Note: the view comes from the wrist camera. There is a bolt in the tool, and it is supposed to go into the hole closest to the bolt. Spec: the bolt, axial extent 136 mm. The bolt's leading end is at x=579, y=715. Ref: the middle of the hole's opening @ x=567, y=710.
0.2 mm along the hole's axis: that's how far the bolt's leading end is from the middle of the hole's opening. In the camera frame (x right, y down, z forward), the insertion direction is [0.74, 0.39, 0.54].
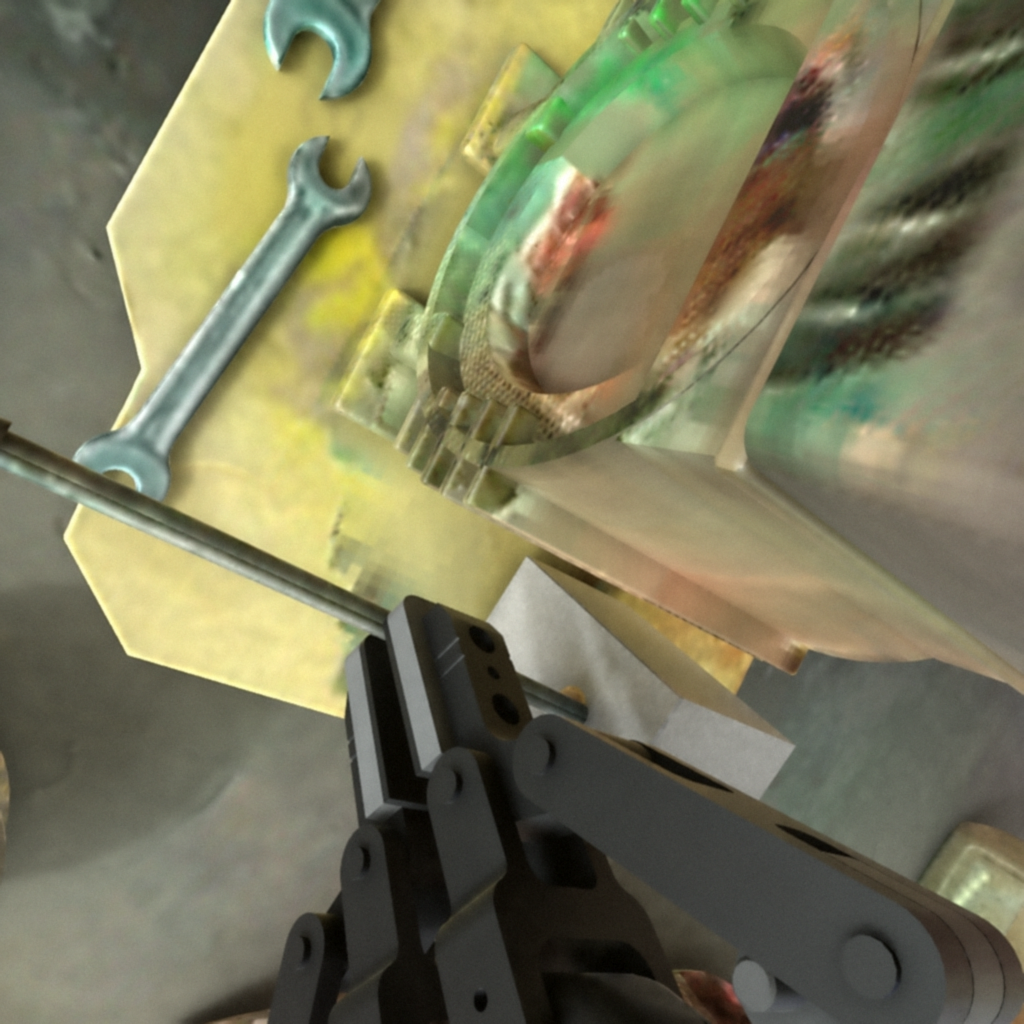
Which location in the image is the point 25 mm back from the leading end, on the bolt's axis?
x=505, y=680
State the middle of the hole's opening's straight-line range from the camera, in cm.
19.7 cm
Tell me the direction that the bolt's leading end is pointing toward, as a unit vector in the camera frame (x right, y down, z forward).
[0.72, 0.45, 0.53]
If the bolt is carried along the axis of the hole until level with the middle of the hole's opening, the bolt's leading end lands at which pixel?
x=580, y=715
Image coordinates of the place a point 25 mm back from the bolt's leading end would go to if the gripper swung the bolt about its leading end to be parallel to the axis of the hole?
x=503, y=687
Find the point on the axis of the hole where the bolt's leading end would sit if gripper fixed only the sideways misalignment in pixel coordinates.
x=567, y=710
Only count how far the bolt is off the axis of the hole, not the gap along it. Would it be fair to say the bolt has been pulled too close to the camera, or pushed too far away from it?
pulled
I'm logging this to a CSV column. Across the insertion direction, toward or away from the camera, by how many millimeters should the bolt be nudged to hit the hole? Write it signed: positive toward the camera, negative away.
-4.8
